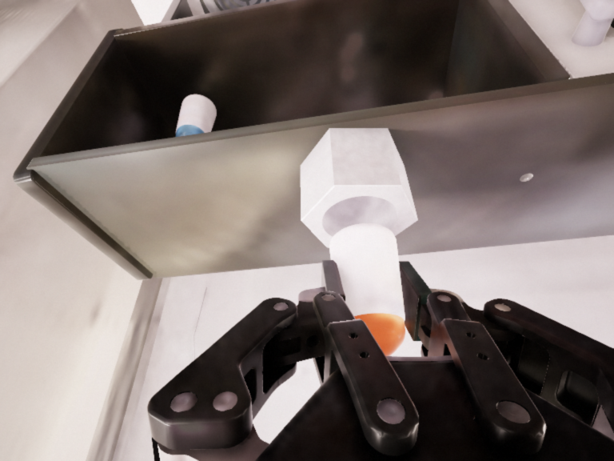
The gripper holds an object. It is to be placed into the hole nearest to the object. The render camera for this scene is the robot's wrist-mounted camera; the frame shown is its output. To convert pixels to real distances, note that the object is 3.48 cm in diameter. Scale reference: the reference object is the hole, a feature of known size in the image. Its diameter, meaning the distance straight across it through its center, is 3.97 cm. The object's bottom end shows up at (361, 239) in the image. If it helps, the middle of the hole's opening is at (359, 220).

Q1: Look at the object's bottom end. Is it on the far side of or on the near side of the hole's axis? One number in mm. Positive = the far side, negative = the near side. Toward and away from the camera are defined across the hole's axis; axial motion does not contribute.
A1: 7
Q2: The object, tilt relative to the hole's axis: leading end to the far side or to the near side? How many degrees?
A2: near side, 1.1°
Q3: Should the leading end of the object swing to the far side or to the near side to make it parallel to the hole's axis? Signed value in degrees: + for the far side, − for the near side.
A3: 1.1
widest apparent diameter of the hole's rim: 76 px
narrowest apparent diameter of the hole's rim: 44 px
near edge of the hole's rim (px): (356, 196)
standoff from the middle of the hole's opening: 7 mm
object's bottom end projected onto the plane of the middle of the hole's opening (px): (360, 228)
